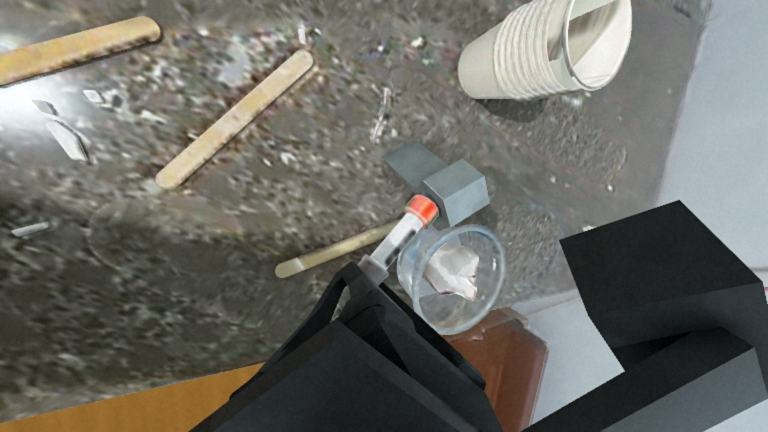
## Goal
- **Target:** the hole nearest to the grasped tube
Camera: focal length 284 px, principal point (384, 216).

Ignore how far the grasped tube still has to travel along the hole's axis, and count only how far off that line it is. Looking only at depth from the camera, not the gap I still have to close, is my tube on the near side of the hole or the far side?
It's on the near side.

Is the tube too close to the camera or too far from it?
Too close

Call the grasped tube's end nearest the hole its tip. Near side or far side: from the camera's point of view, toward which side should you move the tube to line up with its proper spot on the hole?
Far side

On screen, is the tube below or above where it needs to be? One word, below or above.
above

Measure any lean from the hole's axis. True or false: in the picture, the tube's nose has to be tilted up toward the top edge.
False

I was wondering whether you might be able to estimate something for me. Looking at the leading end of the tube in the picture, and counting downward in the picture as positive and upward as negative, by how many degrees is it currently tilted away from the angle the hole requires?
-19°

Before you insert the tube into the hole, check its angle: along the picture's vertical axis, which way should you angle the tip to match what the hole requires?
Down
